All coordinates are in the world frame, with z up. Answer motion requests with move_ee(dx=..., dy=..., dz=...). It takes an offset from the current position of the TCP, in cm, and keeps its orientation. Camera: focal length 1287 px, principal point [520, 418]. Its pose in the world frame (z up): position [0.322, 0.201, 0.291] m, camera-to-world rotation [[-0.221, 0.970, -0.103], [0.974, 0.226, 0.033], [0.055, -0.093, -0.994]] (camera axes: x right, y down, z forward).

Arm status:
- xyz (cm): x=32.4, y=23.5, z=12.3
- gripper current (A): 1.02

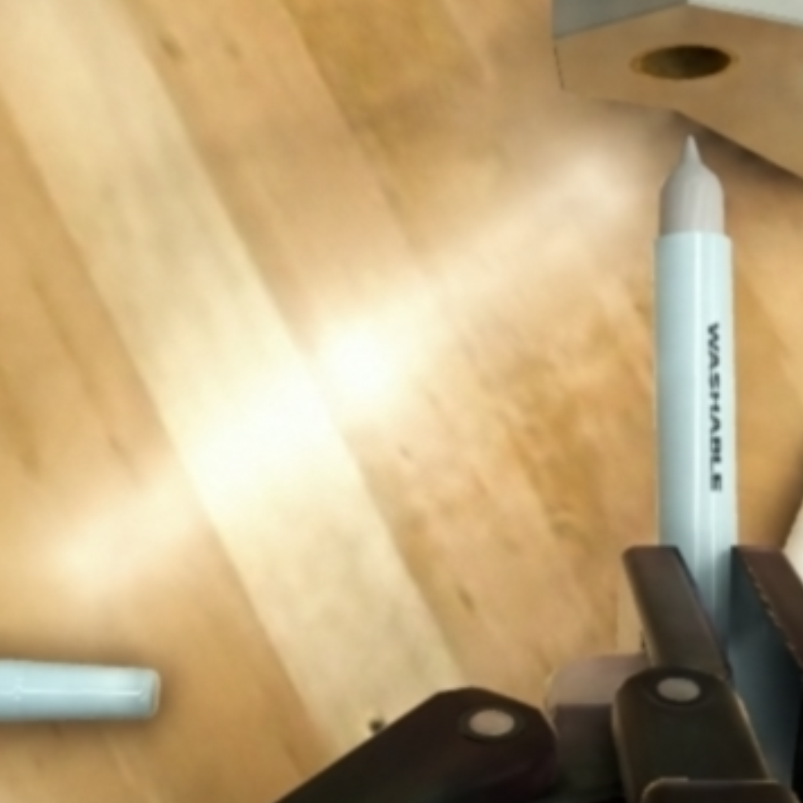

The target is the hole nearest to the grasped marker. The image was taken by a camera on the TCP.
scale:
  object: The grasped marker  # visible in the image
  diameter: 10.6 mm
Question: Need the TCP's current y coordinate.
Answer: 23.5
